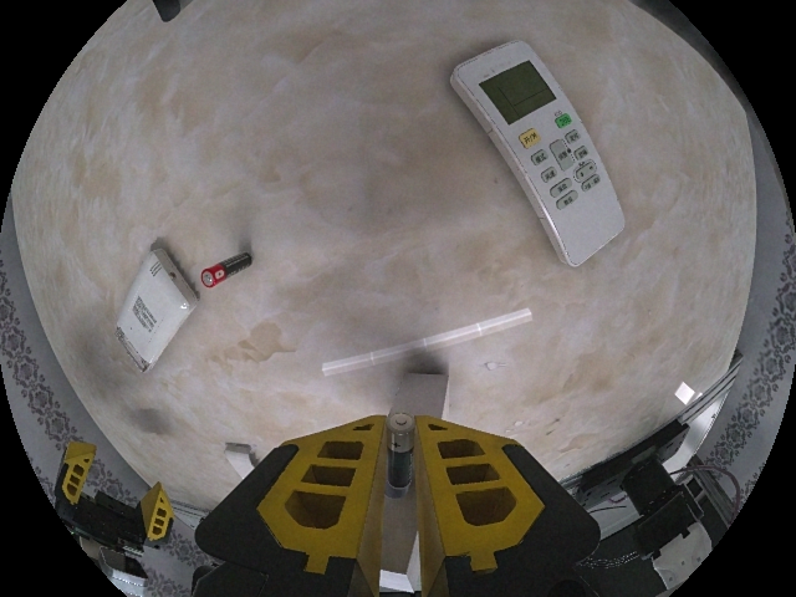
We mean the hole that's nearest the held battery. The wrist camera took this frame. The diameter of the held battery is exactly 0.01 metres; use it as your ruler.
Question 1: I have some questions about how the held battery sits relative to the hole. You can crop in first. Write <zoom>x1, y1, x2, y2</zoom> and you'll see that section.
<zoom>340, 400, 470, 530</zoom>
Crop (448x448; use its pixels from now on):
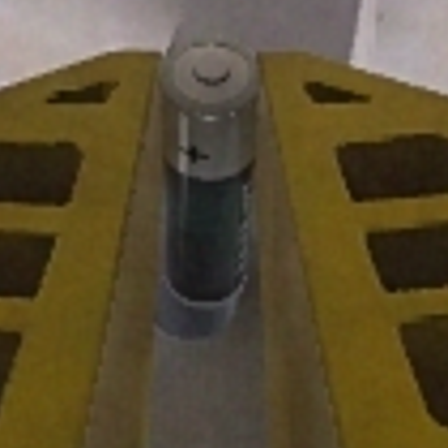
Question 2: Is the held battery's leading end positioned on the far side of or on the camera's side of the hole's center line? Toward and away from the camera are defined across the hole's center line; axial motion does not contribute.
far side
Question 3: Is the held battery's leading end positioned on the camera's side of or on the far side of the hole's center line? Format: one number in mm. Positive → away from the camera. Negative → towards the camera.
1.9
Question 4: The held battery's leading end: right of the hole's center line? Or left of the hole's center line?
right
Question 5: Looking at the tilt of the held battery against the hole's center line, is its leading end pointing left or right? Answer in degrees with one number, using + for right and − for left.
-5.2
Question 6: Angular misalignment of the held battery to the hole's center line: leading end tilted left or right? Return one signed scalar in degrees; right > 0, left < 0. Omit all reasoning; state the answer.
-5.2
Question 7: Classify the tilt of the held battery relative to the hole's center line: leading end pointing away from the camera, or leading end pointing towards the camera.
away
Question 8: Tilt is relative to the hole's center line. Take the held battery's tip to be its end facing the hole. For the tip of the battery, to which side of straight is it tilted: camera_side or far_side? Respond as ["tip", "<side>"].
["tip", "far_side"]
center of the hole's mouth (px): (191, 304)
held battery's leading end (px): (205, 277)
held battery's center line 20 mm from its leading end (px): (207, 198)
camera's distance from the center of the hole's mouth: 12.9 cm
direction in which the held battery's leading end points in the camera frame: [-0.01, 0.90, 0.43]
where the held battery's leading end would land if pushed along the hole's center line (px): (207, 288)
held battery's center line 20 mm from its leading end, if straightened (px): (188, 186)
